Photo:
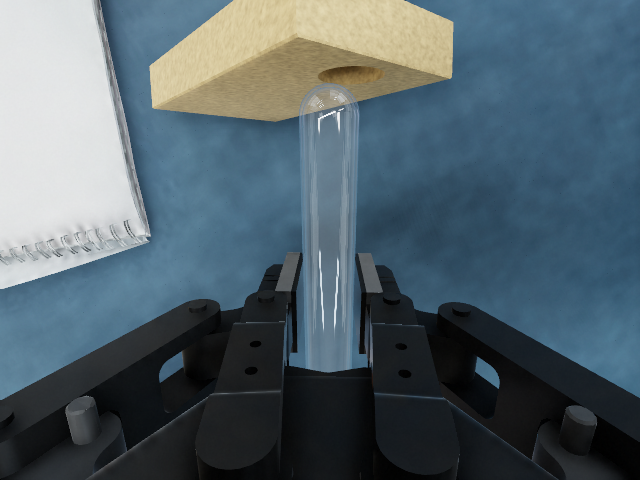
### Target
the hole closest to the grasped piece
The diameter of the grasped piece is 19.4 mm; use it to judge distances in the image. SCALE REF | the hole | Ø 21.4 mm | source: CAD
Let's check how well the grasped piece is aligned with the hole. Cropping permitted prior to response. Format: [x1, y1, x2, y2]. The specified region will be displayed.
[180, 0, 500, 320]
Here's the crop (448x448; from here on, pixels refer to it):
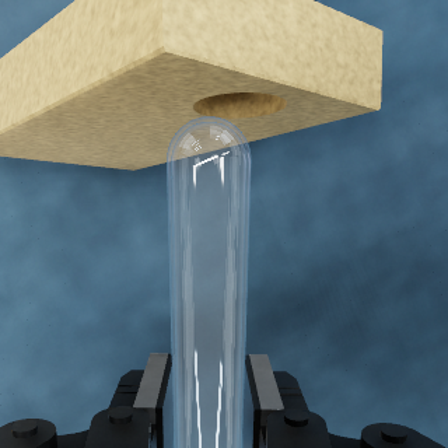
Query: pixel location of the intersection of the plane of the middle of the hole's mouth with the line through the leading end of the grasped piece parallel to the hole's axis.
(208, 102)
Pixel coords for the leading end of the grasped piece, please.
(208, 116)
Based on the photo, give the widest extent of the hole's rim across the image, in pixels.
94
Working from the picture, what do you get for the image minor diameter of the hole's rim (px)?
26
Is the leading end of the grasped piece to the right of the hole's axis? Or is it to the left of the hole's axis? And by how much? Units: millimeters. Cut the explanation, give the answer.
6.9 mm left
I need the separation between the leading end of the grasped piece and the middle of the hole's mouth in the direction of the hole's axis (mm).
3.0
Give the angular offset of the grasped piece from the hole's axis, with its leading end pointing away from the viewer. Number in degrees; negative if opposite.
-16.1
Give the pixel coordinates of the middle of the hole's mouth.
(239, 106)
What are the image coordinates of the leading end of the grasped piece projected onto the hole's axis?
(239, 120)
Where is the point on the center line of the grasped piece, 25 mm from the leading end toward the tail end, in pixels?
(208, 228)
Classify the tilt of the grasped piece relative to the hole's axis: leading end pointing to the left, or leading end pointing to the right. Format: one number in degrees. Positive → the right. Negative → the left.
1.4
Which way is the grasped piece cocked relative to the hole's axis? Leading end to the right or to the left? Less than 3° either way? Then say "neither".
neither
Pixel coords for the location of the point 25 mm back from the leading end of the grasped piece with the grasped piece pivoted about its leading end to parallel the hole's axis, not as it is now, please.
(210, 230)
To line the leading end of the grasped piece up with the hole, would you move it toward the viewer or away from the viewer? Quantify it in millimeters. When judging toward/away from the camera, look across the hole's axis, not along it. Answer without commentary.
4.2 mm away
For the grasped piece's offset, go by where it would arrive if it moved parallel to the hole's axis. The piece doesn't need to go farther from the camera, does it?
Yes, it does.
